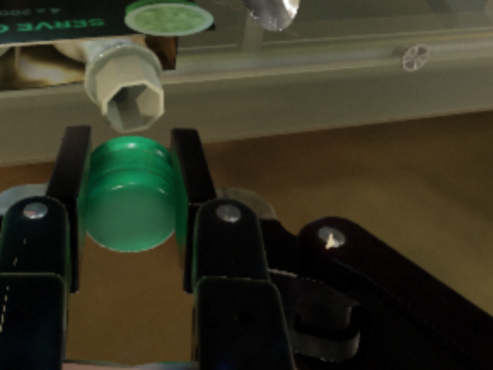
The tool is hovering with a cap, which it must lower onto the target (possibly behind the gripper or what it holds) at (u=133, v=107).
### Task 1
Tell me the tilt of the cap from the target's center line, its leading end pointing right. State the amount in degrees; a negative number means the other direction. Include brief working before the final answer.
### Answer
Leading end at (130, 169)
10 mm back along its center line: (130, 198)
If it were straight, that would be at (138, 197)
The difference has a component of 8.0 px left
At about 3.85 px/mm, that's 8.0 / 3.85 = 2.1 mm
Its tail end leans asin(2.1 / 10) = 12° that way, so its leading end points right
=> 12
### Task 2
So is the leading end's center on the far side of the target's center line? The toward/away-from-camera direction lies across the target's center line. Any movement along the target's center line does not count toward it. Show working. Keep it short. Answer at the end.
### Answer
Leading end at (130, 169), target at (133, 107)
Gap along the axis ≈ 17.2 mm
Pushed straight on, it lands at (118, 129)
Its miss has a component of 15.7 px to the far side
Scale that way ≈ 2.54 px/mm
Offset = 15.7 / 2.54 = 6.2 mm
=> yes
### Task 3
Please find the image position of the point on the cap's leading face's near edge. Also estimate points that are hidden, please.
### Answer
(119, 135)
